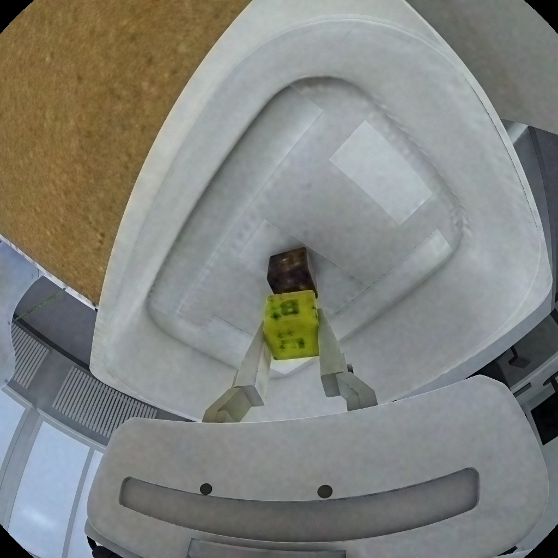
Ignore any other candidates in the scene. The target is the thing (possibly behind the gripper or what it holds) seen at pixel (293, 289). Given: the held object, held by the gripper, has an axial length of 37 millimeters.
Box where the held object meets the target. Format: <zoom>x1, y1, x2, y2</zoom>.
<zoom>240, 230, 360, 350</zoom>
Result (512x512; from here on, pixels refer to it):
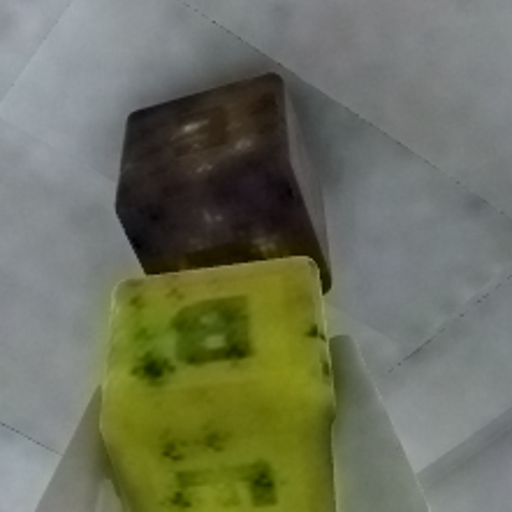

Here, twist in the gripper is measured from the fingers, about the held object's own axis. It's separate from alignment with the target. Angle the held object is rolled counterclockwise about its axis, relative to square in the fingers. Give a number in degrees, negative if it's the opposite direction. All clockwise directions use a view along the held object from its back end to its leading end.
-6

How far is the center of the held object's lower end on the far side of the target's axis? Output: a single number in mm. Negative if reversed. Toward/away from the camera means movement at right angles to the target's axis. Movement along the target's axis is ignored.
0.2

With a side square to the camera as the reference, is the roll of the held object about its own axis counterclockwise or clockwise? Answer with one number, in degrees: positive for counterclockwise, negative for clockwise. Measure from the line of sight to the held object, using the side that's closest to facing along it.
8

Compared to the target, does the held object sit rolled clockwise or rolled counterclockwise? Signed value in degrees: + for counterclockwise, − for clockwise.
-9

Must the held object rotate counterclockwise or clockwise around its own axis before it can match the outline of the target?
counterclockwise
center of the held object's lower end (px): (227, 336)
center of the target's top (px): (226, 255)
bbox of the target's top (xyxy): [113, 164, 332, 335]
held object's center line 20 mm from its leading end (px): (229, 415)
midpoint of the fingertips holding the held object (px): (233, 397)
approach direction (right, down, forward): [0.04, -0.61, 0.79]
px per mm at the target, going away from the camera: 3.8
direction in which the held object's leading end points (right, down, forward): [0.03, -0.59, 0.81]
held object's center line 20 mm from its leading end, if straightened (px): (227, 417)
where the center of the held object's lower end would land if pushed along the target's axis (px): (227, 256)
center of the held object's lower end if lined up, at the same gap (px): (226, 335)
